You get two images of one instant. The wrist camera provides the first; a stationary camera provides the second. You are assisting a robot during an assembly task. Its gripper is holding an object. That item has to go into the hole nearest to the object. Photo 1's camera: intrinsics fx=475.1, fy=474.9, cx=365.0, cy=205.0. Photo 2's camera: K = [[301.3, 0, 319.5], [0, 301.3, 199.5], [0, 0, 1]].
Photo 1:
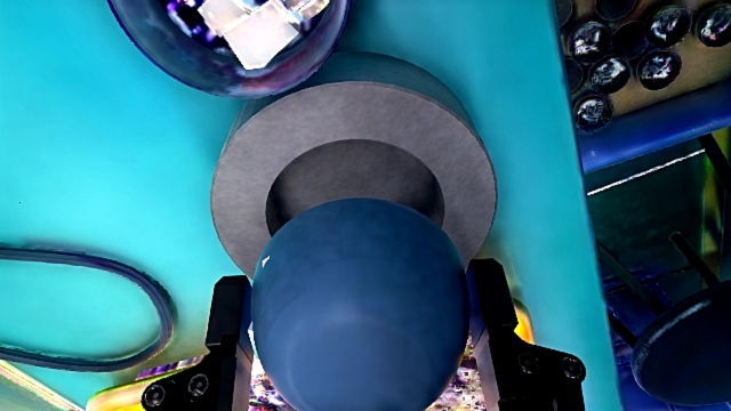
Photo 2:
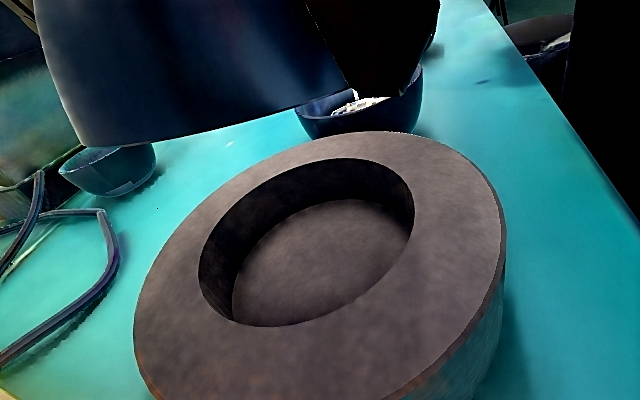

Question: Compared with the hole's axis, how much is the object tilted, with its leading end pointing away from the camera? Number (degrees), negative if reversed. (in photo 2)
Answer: -6.7
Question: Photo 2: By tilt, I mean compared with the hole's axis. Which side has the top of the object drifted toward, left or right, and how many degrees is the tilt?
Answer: Right, 9.3°
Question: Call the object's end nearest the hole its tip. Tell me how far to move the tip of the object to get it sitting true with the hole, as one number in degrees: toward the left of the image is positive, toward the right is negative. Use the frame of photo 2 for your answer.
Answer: -9.3°
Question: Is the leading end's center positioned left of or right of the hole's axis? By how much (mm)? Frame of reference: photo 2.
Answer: right, 1.1 mm
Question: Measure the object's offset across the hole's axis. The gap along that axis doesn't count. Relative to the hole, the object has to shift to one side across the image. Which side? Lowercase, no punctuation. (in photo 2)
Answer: left
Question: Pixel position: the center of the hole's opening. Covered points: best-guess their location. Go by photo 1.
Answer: (355, 218)
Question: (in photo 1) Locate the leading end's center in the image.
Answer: (360, 293)
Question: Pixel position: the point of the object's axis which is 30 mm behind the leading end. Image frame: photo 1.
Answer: (363, 368)
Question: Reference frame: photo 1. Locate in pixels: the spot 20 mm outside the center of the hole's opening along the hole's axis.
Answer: (357, 256)
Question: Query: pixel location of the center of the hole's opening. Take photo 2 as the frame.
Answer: (300, 221)
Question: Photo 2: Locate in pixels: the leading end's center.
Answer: (242, 96)
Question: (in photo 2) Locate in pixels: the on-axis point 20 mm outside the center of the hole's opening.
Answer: (271, 164)
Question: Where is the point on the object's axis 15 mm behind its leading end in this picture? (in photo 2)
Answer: (218, 18)
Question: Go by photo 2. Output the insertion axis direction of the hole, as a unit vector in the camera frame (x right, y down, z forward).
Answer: [0.32, 0.75, 0.58]
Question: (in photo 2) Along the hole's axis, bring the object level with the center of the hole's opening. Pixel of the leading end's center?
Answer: (303, 218)
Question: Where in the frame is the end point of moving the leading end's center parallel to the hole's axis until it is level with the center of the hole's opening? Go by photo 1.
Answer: (356, 215)
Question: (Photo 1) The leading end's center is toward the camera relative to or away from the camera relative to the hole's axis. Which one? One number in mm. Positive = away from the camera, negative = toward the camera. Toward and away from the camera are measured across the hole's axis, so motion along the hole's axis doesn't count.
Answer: -1.2
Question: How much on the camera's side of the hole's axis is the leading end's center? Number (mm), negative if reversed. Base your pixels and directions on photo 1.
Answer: +1.2
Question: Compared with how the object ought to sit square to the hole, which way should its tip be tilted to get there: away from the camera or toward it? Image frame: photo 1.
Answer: Toward it
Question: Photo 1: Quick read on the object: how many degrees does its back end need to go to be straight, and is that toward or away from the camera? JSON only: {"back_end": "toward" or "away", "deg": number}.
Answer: {"back_end": "away", "deg": 11.5}
